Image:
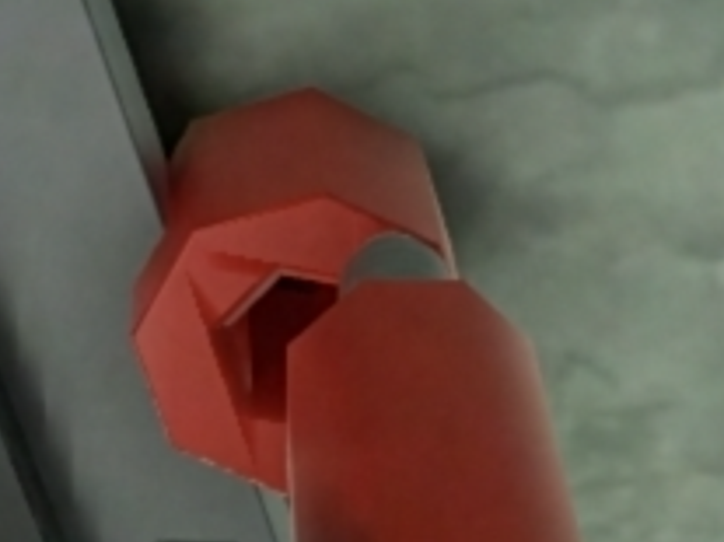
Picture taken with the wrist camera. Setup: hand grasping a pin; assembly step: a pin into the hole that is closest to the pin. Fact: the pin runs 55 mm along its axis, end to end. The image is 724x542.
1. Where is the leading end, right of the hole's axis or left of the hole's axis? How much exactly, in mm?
Right, 5 mm

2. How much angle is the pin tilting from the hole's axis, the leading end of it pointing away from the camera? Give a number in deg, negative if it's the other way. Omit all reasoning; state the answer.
0

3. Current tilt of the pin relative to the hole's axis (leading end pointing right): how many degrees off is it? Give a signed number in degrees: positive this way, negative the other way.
1

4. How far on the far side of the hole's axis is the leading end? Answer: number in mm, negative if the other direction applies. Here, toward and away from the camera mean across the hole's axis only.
-6

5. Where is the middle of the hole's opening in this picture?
[305, 349]

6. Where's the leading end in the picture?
[390, 261]

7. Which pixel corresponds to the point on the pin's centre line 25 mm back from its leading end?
[428, 525]

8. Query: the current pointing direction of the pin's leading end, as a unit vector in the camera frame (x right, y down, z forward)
[-0.07, -0.36, 0.93]

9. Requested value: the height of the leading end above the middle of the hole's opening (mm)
2 mm

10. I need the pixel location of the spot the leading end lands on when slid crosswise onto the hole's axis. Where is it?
[307, 367]

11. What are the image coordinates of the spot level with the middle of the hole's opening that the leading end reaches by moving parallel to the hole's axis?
[387, 244]

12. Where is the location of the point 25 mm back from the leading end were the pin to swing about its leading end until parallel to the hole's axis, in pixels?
[436, 520]
